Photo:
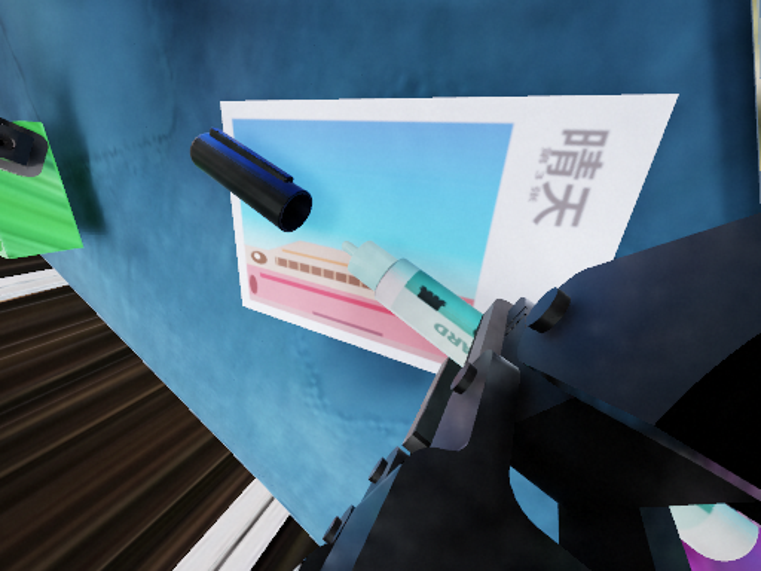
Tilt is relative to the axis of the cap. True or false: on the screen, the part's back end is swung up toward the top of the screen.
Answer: False

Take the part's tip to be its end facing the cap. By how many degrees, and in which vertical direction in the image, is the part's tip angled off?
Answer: 2° up

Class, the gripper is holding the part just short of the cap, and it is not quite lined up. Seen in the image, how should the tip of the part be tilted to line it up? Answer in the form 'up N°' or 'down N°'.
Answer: down 2°

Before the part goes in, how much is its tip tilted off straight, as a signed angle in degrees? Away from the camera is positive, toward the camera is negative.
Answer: +2°

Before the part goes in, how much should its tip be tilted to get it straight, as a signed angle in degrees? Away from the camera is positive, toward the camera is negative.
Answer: -2°
